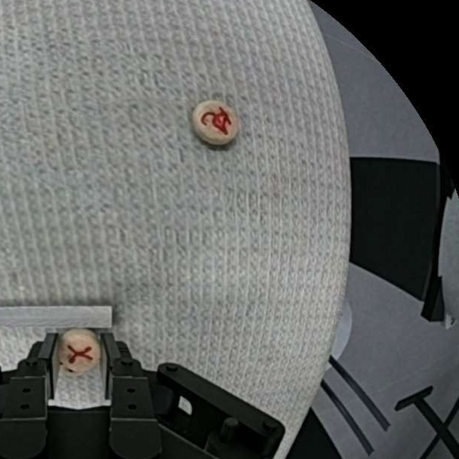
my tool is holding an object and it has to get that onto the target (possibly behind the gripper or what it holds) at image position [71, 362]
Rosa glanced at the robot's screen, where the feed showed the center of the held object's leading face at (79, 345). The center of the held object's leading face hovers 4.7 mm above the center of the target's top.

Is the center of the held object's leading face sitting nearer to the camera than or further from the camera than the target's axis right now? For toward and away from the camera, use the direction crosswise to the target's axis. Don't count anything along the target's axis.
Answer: Nearer

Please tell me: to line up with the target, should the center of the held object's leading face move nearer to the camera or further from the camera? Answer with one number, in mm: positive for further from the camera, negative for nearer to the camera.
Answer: 17

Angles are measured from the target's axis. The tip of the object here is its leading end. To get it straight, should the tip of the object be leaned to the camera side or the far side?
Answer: Lean it 6° to the camera side.

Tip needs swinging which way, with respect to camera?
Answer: Toward the camera.

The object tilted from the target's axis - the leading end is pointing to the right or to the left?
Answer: Left

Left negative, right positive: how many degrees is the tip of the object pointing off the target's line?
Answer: -5°
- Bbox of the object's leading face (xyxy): [59, 326, 99, 362]
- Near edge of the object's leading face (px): (84, 327)
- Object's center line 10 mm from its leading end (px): (79, 353)
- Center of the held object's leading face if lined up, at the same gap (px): (70, 366)
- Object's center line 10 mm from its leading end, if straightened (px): (77, 354)
